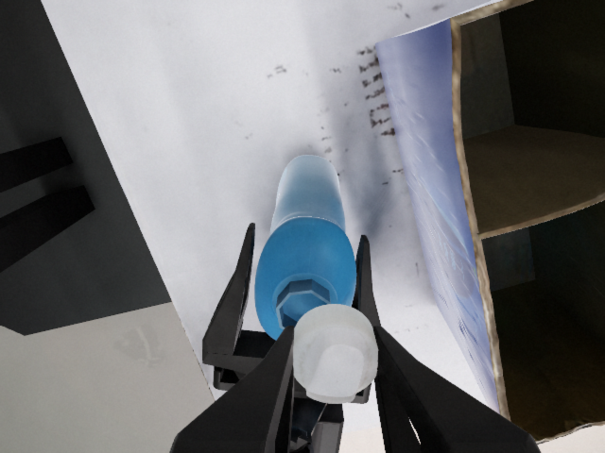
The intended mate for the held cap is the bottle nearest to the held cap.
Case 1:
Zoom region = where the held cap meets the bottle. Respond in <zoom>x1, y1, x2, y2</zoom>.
<zoom>250, 273, 430, 453</zoom>
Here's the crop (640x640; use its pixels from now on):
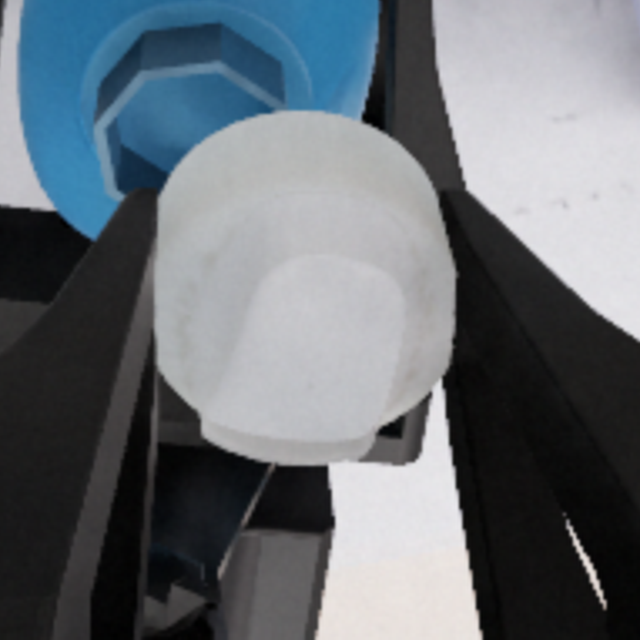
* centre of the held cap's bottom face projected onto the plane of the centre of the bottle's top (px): [287, 104]
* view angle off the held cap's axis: 37°
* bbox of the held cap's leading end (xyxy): [153, 111, 440, 348]
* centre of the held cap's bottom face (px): [297, 234]
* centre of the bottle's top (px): [194, 149]
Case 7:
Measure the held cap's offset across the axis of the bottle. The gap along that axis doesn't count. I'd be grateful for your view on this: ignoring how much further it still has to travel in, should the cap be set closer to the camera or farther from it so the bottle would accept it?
farther
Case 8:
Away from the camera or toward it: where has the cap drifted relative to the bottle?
Toward it
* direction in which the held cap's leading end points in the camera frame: [0.02, -0.38, 0.93]
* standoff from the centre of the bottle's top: 26.8 mm
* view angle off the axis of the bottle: 33°
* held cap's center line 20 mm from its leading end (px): [307, 363]
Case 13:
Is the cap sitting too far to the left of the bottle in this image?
No
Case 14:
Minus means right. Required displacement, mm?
12.0 mm
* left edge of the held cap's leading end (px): [153, 236]
